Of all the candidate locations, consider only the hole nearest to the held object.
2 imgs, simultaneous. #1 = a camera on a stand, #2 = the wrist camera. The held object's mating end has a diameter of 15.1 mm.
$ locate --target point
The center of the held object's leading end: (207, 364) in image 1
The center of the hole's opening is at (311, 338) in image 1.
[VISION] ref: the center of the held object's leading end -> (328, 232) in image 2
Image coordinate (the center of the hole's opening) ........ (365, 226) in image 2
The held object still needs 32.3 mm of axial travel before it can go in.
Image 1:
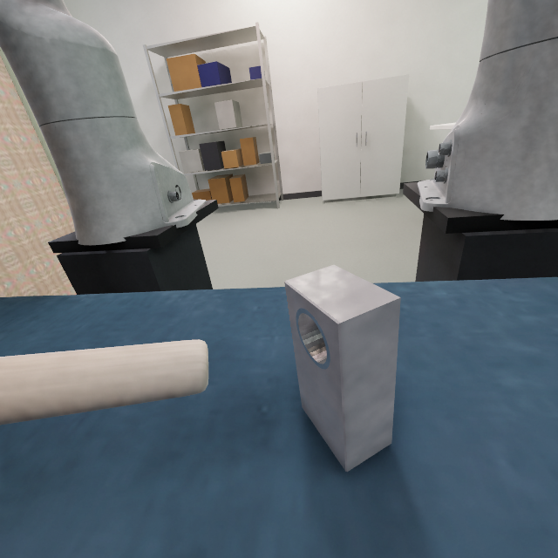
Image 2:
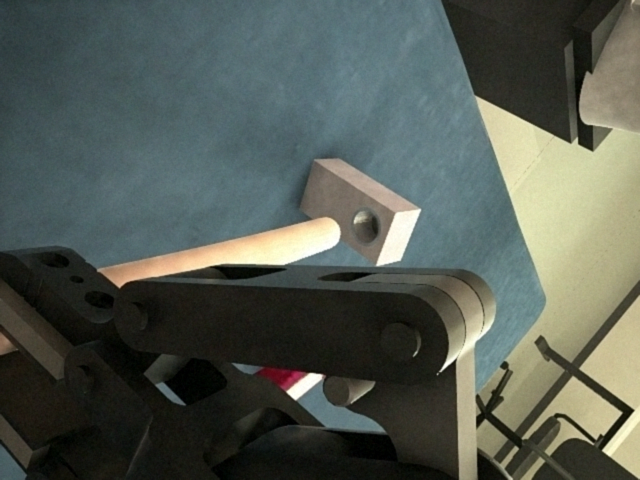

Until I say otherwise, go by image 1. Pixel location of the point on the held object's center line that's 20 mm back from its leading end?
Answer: (128, 372)
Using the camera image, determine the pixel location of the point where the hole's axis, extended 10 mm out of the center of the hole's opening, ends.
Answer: (283, 350)
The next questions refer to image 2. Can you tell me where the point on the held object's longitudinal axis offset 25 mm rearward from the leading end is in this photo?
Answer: (302, 238)
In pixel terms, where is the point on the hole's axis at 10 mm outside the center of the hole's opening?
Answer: (352, 229)
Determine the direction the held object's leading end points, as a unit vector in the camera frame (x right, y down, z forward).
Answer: [0.47, -0.13, 0.87]
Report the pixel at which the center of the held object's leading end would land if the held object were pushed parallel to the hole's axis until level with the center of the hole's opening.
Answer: (372, 224)
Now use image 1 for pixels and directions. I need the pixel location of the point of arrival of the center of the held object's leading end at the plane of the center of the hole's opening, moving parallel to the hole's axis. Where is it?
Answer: (305, 325)
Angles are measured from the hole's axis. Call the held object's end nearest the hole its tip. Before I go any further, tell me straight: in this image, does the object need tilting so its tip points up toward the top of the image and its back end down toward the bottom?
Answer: Yes
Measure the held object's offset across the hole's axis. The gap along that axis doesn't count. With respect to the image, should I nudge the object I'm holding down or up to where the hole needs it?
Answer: down
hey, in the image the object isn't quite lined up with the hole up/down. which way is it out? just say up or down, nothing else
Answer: up
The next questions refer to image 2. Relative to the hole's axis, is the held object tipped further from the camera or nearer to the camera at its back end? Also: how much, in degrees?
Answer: nearer, 17°
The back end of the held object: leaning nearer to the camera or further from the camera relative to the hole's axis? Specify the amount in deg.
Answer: nearer, 17°
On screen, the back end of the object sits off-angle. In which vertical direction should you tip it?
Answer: Up
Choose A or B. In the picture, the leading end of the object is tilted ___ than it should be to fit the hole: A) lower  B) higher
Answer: B
